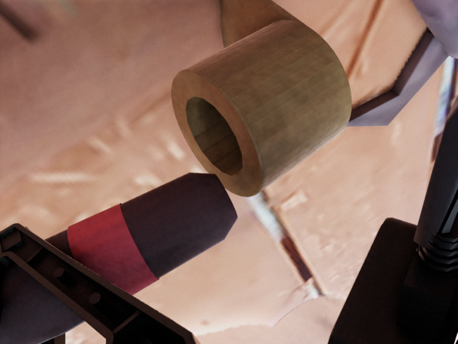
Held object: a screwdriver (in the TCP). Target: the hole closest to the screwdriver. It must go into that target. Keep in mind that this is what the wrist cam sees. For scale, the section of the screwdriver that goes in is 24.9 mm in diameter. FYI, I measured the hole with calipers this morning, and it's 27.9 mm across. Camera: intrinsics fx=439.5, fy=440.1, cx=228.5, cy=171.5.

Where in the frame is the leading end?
[225, 196]

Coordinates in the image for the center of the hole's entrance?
[212, 137]

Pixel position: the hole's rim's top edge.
[187, 99]

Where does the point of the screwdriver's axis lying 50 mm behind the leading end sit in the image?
[80, 271]

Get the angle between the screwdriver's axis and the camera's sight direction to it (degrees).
84.2 degrees

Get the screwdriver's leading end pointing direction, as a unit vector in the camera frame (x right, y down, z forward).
[0.88, -0.45, 0.13]

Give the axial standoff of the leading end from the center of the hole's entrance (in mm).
5.7 mm

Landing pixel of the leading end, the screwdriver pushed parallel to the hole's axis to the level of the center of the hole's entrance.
[239, 186]

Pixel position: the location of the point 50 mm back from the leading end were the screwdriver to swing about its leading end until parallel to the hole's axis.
[85, 293]

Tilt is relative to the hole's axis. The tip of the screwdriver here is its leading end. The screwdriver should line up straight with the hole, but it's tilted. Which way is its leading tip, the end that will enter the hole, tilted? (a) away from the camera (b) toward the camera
b

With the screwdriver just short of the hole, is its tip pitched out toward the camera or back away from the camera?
Out toward the camera

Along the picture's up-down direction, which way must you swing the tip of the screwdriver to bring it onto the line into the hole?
Upward
